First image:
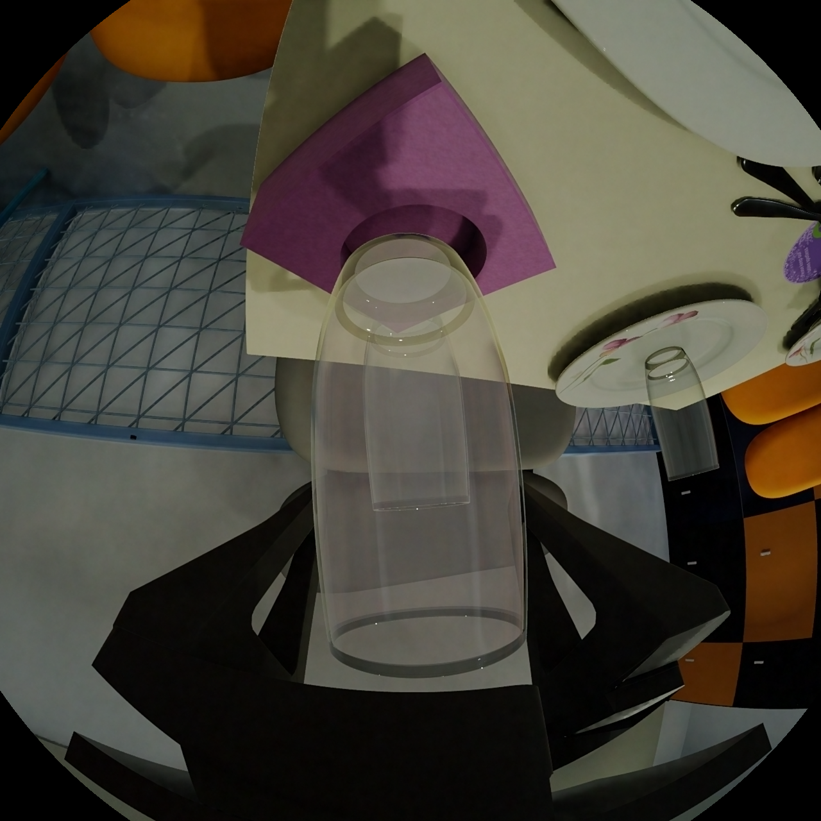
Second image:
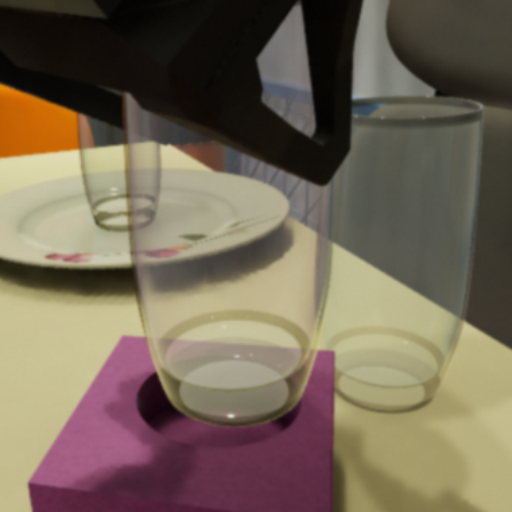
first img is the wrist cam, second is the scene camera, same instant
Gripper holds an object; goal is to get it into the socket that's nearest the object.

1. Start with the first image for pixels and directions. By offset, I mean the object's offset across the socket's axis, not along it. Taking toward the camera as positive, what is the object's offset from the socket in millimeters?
-3 mm
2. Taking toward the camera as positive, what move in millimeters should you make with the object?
3 mm
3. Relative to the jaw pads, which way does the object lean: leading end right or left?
left
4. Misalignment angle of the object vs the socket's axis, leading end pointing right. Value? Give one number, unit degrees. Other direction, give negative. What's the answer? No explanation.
0
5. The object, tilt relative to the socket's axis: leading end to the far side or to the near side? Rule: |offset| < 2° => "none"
none
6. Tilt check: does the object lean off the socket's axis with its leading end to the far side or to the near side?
far side
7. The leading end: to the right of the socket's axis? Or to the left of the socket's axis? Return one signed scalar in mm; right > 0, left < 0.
-5
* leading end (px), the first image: (403, 274)
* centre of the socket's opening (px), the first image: (414, 261)
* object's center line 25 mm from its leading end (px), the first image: (406, 322)
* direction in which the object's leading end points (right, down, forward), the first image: [-0.06, -0.94, 0.34]
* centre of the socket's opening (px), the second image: (217, 396)
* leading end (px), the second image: (233, 388)
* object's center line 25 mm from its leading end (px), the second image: (231, 329)
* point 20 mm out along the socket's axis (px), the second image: (216, 349)
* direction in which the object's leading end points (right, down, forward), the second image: [0.07, 0.92, 0.39]
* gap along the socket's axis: 4 mm
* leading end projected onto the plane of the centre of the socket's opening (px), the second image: (233, 397)
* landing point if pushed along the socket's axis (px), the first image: (402, 267)
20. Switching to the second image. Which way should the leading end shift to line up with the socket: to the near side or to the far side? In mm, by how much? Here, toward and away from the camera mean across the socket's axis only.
1 mm to the far side
